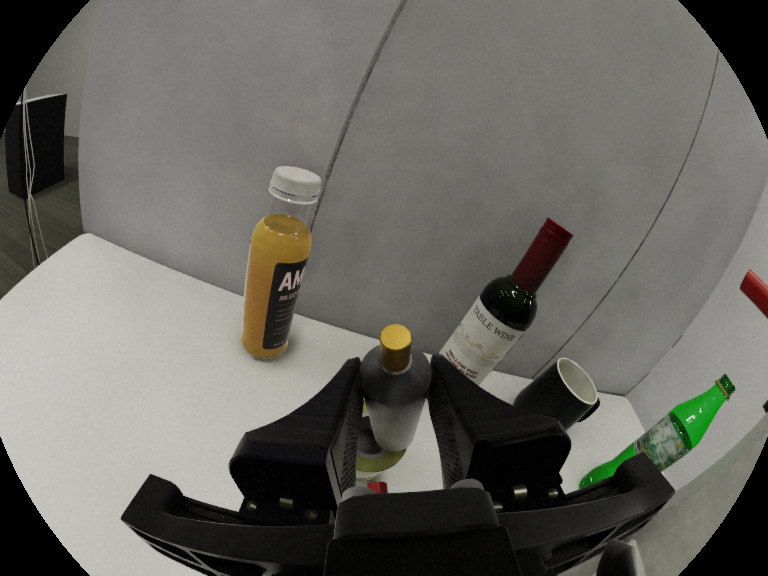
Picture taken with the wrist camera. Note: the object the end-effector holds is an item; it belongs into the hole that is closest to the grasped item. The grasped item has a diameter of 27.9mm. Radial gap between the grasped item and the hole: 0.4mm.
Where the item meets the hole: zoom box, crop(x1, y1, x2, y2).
crop(320, 310, 510, 500)
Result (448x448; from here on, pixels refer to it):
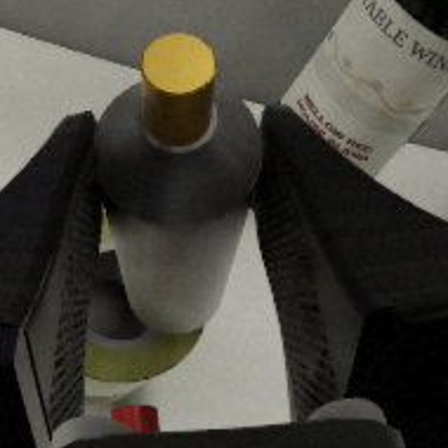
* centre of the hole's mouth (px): [119, 294]
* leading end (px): [175, 289]
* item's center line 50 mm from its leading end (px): [176, 238]
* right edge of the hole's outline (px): [167, 296]
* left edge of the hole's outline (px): [71, 291]
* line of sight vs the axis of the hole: 15°
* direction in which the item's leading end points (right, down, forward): [0.03, 0.68, 0.73]
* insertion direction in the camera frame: [-0.18, 0.67, 0.72]
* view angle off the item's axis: 14°
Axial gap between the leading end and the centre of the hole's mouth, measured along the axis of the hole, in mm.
Can't tell exactly at this size: roughly 0 to 16 mm. A closer look would help.
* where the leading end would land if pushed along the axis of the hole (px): [171, 293]
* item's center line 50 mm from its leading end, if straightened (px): [222, 239]
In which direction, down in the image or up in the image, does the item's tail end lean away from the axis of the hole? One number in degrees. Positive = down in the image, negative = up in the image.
0
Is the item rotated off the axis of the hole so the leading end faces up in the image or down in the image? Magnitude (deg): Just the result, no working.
0°
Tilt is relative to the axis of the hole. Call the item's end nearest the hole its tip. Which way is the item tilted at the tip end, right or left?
Right
